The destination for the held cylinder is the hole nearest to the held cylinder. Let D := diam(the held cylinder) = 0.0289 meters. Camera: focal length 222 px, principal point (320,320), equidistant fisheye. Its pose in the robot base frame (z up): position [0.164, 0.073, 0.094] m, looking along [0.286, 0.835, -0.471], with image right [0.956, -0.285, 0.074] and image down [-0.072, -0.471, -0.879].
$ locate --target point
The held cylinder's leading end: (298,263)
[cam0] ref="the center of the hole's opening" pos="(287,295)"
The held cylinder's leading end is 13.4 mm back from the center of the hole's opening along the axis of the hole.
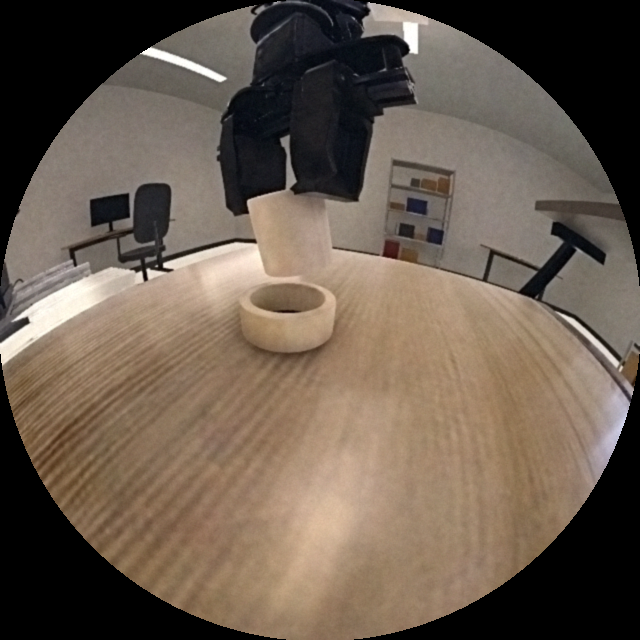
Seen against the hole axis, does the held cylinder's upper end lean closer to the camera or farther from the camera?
closer
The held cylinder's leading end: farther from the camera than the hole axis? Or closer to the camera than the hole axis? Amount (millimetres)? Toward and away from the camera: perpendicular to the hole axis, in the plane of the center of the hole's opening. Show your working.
Lower end at (298,263), hole at (287,295)
Gap along the axis ≈ 13.4 mm
Pushed straight in, it lands at (297,293)
Its miss has a component of 2.5 px farther from the camera
Scale that way ≈ 0.87 px/mm
Offset = 2.5 / 0.87 = 2.9 mm
Answer: farther, 2.9 mm
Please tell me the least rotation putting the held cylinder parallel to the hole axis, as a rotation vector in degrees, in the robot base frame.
[-1, 15, 0]
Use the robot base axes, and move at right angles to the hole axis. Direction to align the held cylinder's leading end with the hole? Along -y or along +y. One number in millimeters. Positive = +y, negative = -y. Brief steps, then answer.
Move right ≈ -4.3 mm, along [0.98, -0.19, 0.00]
Move farther from the camera ≈ -2.9 mm, along [0.19, 0.98, 0.00]
y: -4.3 × -0.19 + -2.9 × 0.98 = -2.0 mm
Answer: -2.0
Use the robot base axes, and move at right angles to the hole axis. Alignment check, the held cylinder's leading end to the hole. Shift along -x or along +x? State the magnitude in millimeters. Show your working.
Move right ≈ -4.3 mm, along [0.98, -0.19, 0.00]
Move farther from the camera ≈ -2.9 mm, along [0.19, 0.98, 0.00]
x: -4.3 × 0.98 + -2.9 × 0.19 = -4.8 mm
Answer: -x, 4.8 mm
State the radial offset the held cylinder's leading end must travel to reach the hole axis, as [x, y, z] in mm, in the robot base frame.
[-4.7, -2.1, 0.0]
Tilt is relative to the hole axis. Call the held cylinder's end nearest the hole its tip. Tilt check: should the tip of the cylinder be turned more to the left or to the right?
left
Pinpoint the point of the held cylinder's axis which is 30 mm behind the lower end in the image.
(283,191)
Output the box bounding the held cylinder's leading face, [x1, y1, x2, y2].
[265, 251, 333, 277]
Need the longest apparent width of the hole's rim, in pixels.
75 px
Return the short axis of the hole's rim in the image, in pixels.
29 px
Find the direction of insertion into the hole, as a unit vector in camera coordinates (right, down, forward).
[-0.07, 0.88, 0.47]
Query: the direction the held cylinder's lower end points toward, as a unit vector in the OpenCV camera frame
[0.16, 0.82, 0.55]
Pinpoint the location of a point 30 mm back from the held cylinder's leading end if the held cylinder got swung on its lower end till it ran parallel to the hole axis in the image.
(303,190)
